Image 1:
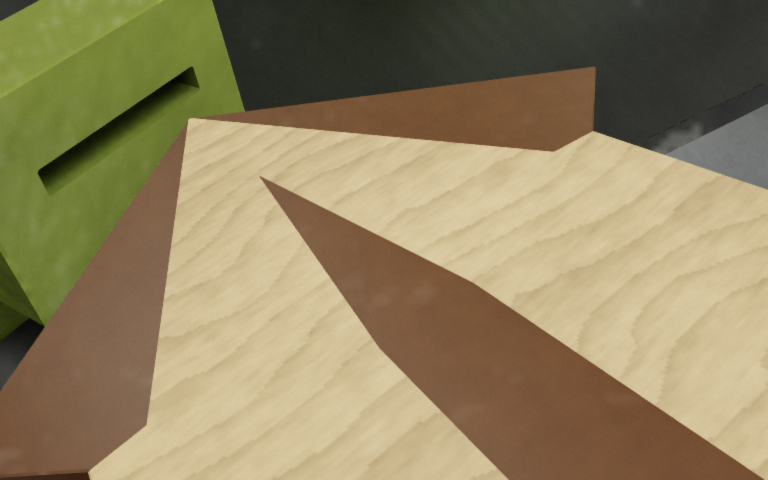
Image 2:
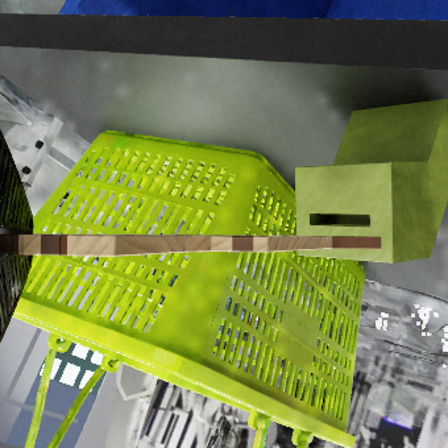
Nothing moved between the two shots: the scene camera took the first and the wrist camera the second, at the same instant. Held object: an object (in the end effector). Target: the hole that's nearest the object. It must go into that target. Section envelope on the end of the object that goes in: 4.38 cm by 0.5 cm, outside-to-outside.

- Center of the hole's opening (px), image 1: (125, 127)
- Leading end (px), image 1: (192, 128)
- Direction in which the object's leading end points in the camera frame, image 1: [-0.63, -0.49, 0.60]
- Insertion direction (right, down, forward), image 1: [-0.81, -0.29, 0.52]
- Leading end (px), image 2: (304, 240)
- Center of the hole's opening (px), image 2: (338, 220)
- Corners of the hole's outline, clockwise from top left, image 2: (309, 213), (369, 214), (370, 227), (309, 225)
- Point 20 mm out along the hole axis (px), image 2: (311, 222)
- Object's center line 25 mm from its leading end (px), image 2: (277, 240)
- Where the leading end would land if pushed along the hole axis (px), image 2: (342, 236)
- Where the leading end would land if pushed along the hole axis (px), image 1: (101, 99)
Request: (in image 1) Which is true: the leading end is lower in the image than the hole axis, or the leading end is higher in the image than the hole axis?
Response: Higher
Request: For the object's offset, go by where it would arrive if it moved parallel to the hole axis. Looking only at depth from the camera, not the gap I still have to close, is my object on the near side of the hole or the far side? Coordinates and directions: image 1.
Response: It's on the near side.
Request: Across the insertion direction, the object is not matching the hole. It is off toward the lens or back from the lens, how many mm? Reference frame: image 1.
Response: Toward the lens, 8.4 mm.
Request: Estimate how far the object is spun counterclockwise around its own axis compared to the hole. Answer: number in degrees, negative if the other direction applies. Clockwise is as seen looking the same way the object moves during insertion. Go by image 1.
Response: +1
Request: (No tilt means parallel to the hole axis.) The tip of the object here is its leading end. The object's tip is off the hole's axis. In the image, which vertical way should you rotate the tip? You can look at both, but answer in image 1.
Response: Down
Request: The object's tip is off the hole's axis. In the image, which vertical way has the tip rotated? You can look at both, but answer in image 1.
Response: Up
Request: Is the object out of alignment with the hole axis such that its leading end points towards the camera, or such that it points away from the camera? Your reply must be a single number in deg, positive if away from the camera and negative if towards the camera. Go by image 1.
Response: +8
